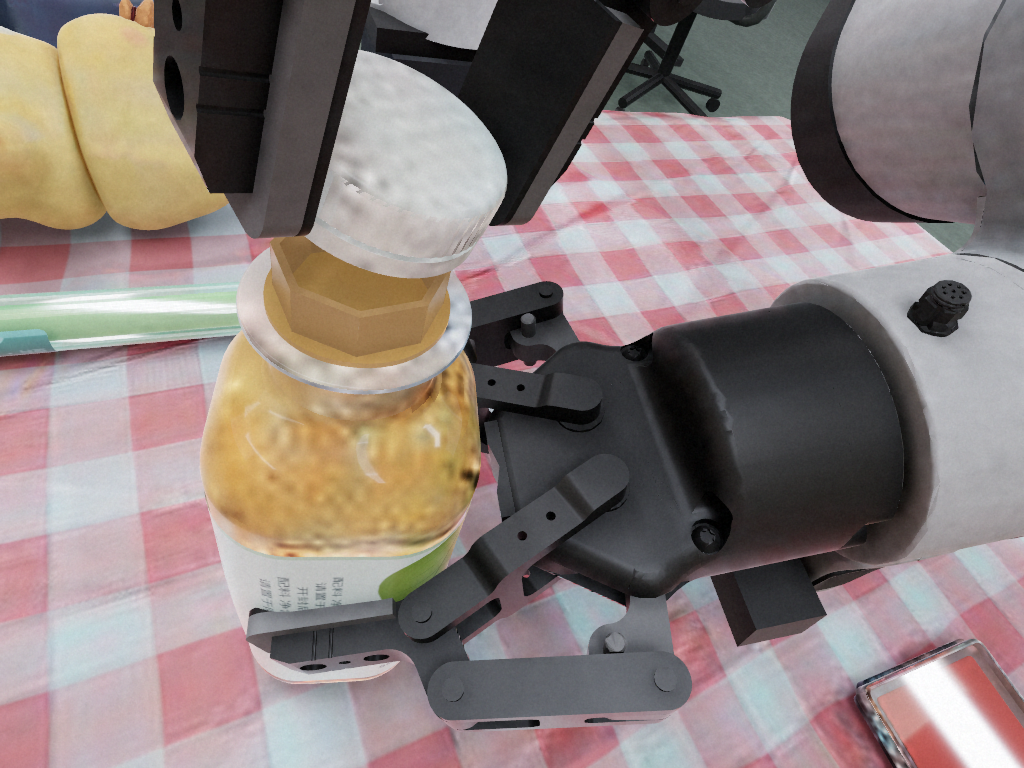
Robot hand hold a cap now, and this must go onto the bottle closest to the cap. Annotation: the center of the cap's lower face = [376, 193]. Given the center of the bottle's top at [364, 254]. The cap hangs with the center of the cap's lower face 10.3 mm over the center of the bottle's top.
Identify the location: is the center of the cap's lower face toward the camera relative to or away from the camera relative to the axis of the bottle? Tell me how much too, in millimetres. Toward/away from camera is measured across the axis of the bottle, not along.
away, 3.0 mm
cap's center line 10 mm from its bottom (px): [397, 143]
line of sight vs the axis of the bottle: 50.2 deg
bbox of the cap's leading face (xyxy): [258, 116, 475, 279]

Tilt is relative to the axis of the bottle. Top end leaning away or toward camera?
toward
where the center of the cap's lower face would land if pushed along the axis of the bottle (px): [371, 243]
